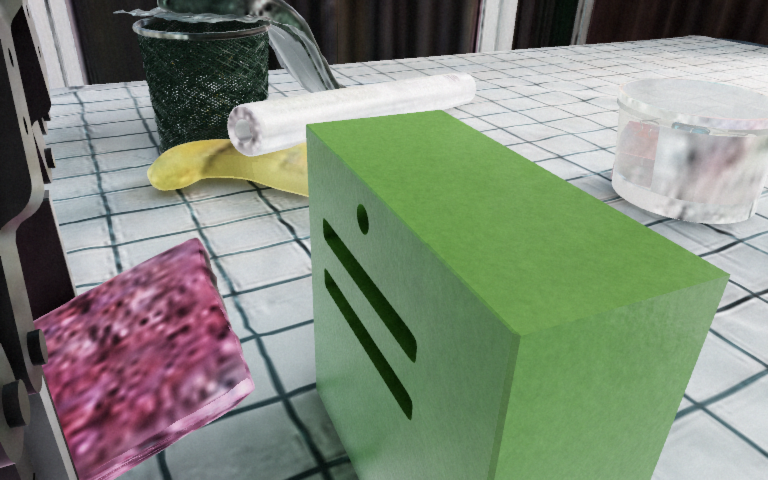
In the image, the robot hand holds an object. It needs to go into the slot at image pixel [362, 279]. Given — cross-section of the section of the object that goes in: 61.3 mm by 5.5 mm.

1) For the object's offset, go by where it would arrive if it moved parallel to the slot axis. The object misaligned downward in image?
No

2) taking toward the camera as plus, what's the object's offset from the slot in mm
+6.1 mm

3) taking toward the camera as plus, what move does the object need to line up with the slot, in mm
-6.1 mm

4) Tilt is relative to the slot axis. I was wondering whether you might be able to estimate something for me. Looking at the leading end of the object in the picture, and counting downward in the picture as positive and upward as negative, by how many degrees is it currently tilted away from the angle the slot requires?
-17°

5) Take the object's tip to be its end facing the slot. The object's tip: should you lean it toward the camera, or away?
away

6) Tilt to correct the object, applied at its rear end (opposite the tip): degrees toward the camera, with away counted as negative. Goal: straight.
12°
